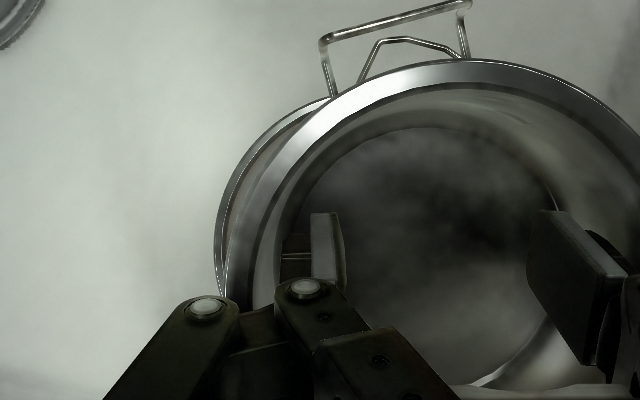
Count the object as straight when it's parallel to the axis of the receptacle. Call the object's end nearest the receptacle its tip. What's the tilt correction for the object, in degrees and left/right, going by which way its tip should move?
3° right

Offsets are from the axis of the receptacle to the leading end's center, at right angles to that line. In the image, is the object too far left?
No

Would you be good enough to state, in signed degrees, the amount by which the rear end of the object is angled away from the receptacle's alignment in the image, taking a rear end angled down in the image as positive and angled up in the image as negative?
+3°

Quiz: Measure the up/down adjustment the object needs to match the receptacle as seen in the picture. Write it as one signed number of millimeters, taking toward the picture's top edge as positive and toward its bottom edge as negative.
+2 mm
